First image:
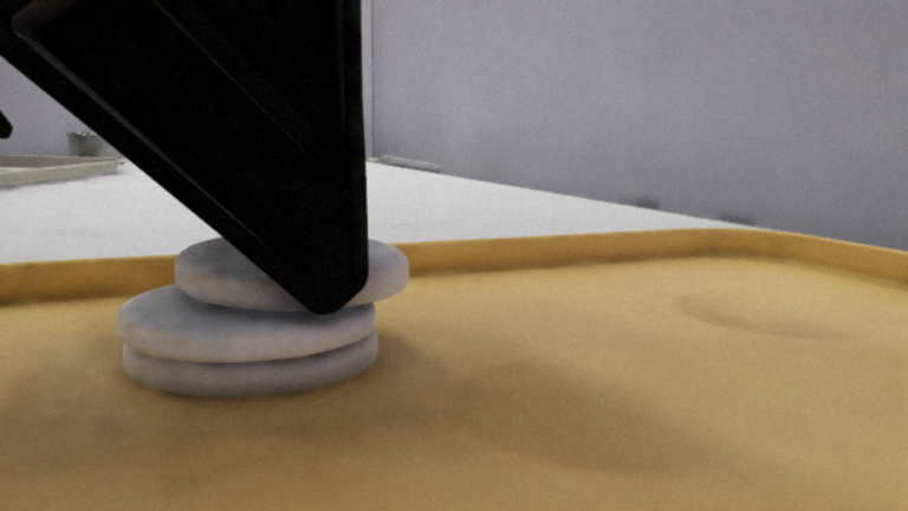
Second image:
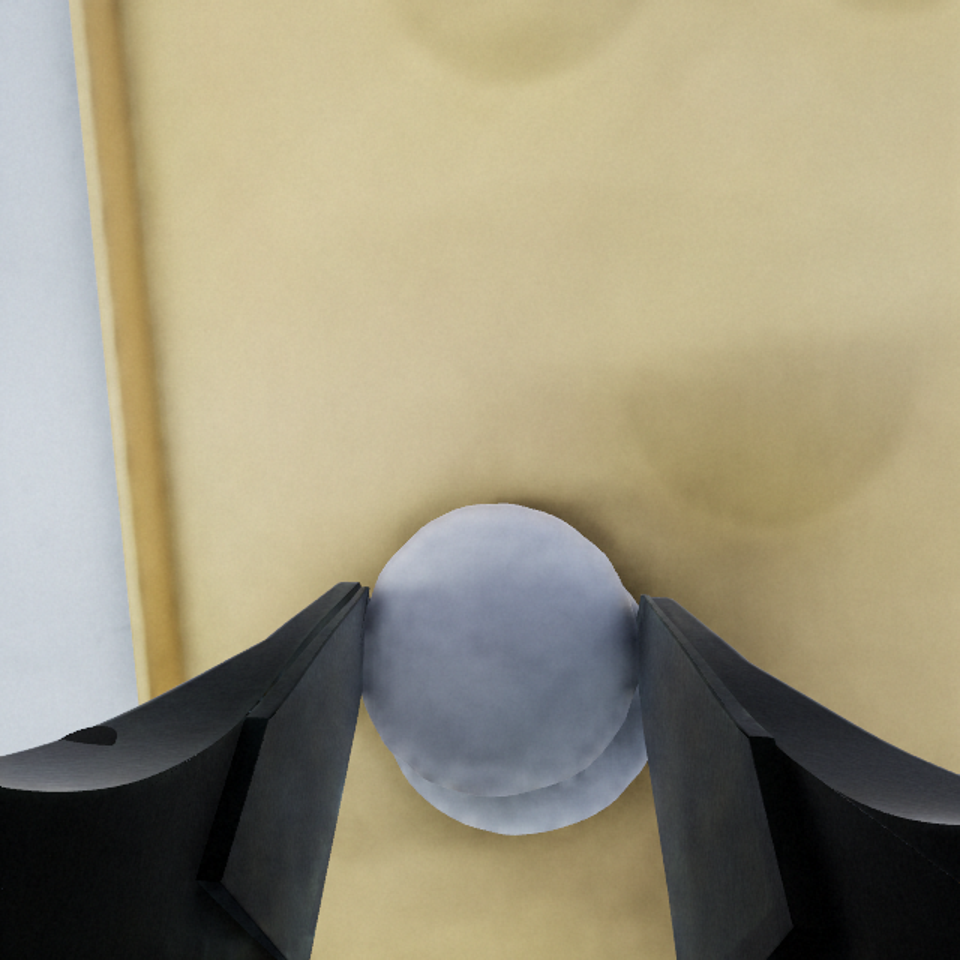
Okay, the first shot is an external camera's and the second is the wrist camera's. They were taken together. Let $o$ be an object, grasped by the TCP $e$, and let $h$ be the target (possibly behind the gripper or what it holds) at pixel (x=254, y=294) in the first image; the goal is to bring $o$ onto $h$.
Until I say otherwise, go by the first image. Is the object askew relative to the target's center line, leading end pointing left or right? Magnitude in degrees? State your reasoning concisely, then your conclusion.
Leading end at (295, 281)
10 mm back along its center line: (295, 240)
If it were straight, that would be at (294, 240)
The difference has a component of 1.2 px right
At about 4.28 px/mm, that's 1.2 / 4.28 = 0.3 mm
Its tail end leans asin(0.3 / 10) = 2° that way, so its leading end points left
So: left, 2°
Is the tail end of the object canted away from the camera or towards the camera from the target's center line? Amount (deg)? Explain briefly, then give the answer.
If it were straight, the object would be seen about 78° from end-on
It's seen about 77° from end-on
Its tail end leans 78 - 77 = 1° towards the camera, so its leading end points away from the camera
So: towards, 1°
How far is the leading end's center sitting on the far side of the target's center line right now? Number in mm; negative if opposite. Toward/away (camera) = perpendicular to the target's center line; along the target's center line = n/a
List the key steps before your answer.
The first image: leading end at (295, 281), target at (254, 294)
The second image: leading end at (497, 645), target at (524, 694)
Let g be the gap along the axis, d the offset away from the first image's camera, and s the offset to the right in the first image
s ≈ 9.4 mm
In the first image it looks 2.7 mm out along the axis: 0.97 g + 0.22 d - 0.01 s = 2.7
In the second image it looks -3.9 mm across the axis (right is positive): -0.97 d + 0.23 s = -3.9
Solving: g = 1.5 mm, d = 6.2 mm
So: 6.2
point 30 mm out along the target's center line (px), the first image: (251, 163)
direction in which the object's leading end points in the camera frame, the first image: [-0.05, 0.98, 0.19]
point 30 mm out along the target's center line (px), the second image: (532, 756)
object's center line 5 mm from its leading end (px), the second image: (498, 651)
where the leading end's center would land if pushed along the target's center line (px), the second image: (497, 643)
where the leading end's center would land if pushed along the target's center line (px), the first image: (295, 287)
